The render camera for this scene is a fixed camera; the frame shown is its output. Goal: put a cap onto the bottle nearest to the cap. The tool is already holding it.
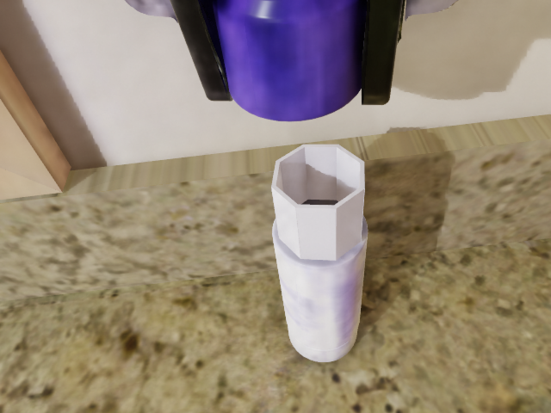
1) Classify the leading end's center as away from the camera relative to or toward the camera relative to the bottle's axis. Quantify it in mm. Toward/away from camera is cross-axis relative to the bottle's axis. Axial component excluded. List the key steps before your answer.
Leading end at (296, 81), bottle at (317, 174)
Gap along the axis ≈ 33.8 mm
Pushed straight on, it lands at (302, 171)
Its miss has a component of 3.6 px away from the camera
Scale that way ≈ 2.16 px/mm
Offset = 3.6 / 2.16 = 1.7 mm
Final answer: Away, 1.7 mm
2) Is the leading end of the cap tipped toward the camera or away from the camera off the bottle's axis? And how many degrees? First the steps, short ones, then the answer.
Leading end at (296, 81)
20 mm back along its center line: (290, 8)
If it were straight, that would be at (290, 8)
The difference has a component of 0.7 px toward the camera
At about 1.93 px/mm, that's 0.7 / 1.93 = 0.4 mm
Its back end leans asin(0.4 / 20) = 1° that way, so its leading end points away from the camera
Final answer: Away, 1°
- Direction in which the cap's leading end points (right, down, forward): [0.10, 0.65, 0.76]
